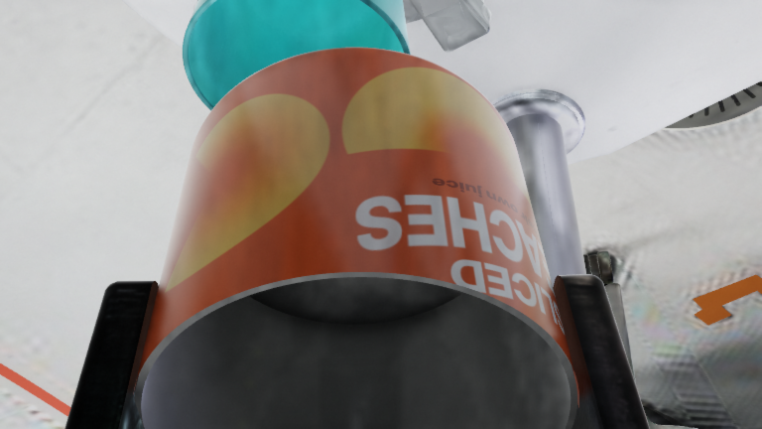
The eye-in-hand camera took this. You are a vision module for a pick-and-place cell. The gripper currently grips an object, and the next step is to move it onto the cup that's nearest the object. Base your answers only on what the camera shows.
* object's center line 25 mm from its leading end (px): [356, 279]
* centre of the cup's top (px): [297, 71]
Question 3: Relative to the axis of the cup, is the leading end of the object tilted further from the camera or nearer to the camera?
further
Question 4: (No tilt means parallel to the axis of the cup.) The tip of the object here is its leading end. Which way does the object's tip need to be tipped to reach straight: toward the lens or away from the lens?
Toward the lens, by 12°.
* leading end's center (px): [355, 188]
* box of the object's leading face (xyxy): [189, 43, 518, 299]
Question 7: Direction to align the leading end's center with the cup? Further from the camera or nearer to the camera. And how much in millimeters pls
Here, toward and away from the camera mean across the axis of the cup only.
nearer, 4.7 mm
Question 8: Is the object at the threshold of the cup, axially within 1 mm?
no
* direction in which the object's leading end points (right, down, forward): [-0.03, -0.66, 0.75]
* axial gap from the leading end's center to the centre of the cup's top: 26.6 mm
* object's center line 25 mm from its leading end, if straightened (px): [349, 297]
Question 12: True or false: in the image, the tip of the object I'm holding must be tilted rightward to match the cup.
True
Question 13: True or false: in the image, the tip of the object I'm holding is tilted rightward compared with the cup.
False
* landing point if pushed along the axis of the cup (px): [360, 94]
